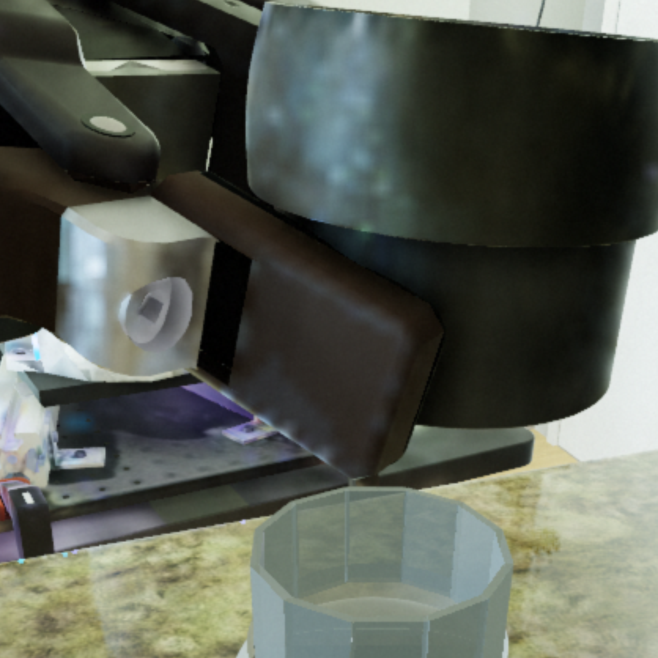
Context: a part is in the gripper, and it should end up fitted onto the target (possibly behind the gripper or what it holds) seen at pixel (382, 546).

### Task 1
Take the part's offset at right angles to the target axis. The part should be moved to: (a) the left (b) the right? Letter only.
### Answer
a
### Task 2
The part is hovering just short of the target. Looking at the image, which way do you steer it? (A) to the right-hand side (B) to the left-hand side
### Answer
B
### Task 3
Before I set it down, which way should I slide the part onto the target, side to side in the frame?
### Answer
Left
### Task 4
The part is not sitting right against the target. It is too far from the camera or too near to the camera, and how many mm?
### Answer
Too far from the camera, by 2 mm.
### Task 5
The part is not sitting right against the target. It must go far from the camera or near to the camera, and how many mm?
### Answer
Near to the camera, by 2 mm.
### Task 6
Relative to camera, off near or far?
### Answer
Far
